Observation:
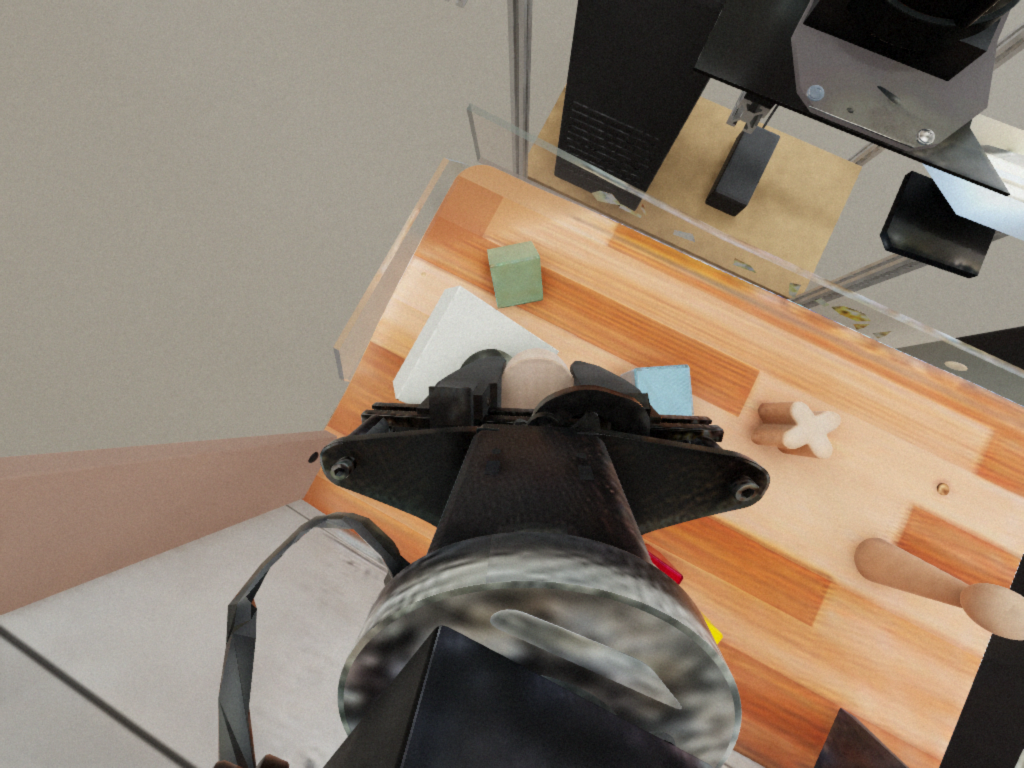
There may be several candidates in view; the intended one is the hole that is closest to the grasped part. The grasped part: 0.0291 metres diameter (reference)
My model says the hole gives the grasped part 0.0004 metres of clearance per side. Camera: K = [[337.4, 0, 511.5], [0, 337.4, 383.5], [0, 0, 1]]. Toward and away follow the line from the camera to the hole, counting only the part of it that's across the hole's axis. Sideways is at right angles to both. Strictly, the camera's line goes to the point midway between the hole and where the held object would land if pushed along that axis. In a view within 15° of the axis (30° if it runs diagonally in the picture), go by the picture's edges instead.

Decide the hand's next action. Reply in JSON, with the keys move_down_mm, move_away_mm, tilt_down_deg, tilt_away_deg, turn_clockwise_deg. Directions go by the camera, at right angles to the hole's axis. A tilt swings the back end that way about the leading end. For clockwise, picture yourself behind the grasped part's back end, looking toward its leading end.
{"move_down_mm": 10.4, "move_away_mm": -14.6, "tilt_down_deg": -12, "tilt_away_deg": 22, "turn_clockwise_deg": 0}
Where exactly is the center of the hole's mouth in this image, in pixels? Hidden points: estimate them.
[489, 382]
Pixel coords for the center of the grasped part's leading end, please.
[536, 381]
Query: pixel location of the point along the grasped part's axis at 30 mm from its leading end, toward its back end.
[536, 399]
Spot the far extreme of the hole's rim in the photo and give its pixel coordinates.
[516, 397]
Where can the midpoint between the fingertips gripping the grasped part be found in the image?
[536, 385]
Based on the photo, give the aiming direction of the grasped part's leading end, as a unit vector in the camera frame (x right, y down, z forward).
[0.06, -0.21, 0.98]
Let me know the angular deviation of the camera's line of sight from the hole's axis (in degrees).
21°
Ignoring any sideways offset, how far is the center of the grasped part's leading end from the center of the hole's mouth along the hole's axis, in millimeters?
9.1 mm
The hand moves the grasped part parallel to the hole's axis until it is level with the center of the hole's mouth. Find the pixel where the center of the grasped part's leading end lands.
[527, 377]
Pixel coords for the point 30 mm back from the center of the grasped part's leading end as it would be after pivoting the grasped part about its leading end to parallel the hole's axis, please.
[572, 399]
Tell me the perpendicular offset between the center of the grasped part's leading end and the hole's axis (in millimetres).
17.9 mm
